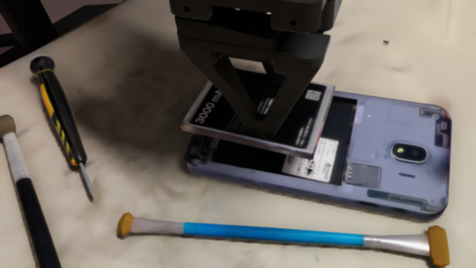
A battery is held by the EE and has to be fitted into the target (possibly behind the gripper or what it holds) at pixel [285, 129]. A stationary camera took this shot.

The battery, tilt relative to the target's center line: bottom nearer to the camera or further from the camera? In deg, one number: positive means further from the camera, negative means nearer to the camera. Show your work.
If it were straight, the battery would be seen about 40° from end-on
It's seen about 48° from end-on
Its rear end leans 48 - 40 = 8° further from the camera, so its bottom points nearer to the camera
So: -8
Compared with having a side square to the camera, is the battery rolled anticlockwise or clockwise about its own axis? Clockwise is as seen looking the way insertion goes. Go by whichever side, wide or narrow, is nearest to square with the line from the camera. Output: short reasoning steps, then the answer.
Across its bottom, its midline runs from [201, 97] to [324, 123]
Square to the camera, that would run from [196, 109] to [325, 111]
So it's rolled about 17° clockwise
So: clockwise
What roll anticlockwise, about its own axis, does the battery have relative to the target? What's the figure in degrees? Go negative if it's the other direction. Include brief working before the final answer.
Across its bottom, its midline runs from [201, 97] to [324, 123]
Matched to the target, that would run from [200, 99] to [325, 121]
So it's rolled about 2° clockwise
So: -2
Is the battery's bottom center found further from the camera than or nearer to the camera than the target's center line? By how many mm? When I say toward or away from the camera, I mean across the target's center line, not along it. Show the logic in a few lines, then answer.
Bottom at [260, 110], target at [285, 129]
Gap along the axis ≈ 11.9 mm
Pushed straight in, it lands at [261, 122]
Its miss has a component of 8.9 px further from the camera
Scale that way ≈ 1.26 px/mm
Offset = 8.9 / 1.26 = 7.1 mm
So: further, 7.1 mm
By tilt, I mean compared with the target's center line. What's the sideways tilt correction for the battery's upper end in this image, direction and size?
Left, 4°
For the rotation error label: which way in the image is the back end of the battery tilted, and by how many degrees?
Right, 4°
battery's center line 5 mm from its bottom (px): [260, 104]
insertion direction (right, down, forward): [0.10, 0.60, 0.80]
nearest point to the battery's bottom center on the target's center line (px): [285, 117]
